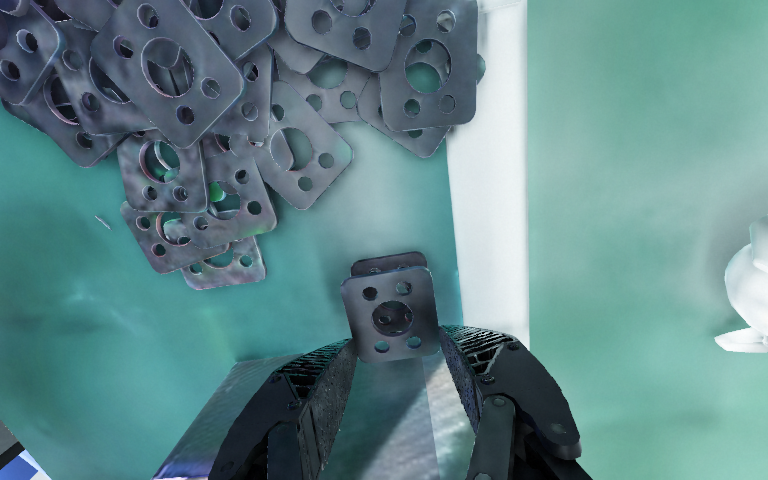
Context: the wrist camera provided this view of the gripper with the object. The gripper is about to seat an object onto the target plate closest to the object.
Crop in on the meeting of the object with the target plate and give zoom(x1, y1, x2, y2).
zoom(280, 160, 490, 370)
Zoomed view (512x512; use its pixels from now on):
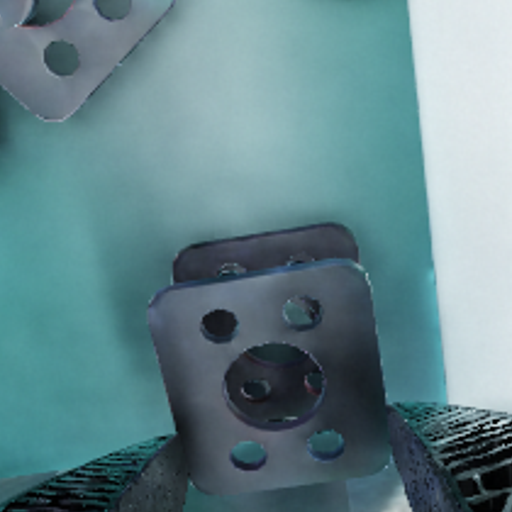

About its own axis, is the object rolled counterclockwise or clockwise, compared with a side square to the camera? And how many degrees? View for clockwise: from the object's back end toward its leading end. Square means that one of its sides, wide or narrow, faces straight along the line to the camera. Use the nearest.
9° counterclockwise

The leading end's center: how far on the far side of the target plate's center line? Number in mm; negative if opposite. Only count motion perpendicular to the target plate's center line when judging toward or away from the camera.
-3.1

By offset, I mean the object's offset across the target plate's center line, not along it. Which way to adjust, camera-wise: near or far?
Far.

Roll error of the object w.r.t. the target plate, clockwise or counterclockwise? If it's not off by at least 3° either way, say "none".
none

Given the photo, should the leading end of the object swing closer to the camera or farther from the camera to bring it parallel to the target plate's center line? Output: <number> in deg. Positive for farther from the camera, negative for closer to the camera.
0
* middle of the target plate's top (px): (277, 332)
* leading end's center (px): (274, 381)
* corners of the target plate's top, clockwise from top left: (164, 251), (356, 220), (382, 407), (208, 430)
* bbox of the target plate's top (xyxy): [164, 220, 382, 430]
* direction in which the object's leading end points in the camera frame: [0.02, -0.31, 0.95]
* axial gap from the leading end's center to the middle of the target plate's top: 27.9 mm
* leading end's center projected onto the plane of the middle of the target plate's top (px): (273, 322)
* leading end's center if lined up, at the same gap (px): (279, 391)
